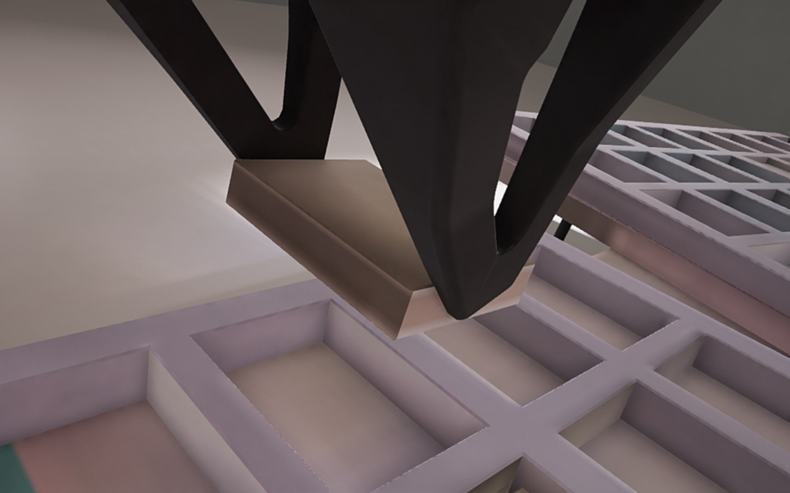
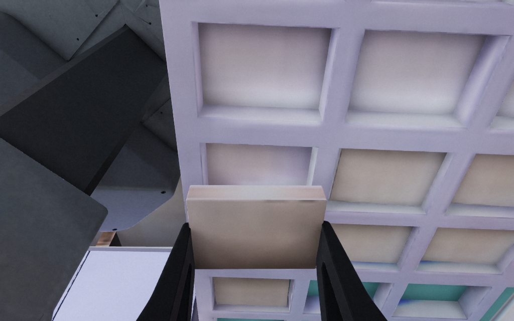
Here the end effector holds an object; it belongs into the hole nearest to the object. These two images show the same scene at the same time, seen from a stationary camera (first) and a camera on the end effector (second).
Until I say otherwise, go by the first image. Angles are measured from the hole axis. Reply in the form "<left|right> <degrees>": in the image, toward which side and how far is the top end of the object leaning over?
right 4

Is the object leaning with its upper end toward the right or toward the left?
Its upper end is leaning toward the right.

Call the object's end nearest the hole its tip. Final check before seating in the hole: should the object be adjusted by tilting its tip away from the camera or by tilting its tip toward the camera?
It should be adjusted by tilting its tip 2° away from the camera.

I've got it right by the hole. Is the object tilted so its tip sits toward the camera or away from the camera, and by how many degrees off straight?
Tip toward the camera, 2°

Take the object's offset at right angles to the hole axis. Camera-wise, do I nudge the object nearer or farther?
nearer

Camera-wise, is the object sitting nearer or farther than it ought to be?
farther
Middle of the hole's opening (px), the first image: x=336, y=380
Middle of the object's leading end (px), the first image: x=369, y=253
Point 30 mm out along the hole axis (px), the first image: x=361, y=263
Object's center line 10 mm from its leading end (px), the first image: x=383, y=209
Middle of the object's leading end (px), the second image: x=255, y=220
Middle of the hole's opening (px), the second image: x=257, y=179
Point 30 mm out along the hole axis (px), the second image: x=256, y=222
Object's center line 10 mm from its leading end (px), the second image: x=256, y=237
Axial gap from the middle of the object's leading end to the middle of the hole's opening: 32 mm
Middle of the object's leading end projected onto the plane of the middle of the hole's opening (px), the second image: x=256, y=175
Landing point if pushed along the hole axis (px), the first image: x=342, y=375

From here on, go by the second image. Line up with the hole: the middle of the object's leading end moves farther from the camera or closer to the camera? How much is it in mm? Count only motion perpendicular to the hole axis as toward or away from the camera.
Farther, 2 mm

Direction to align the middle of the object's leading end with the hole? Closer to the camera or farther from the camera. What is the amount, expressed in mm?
Farther, 2 mm
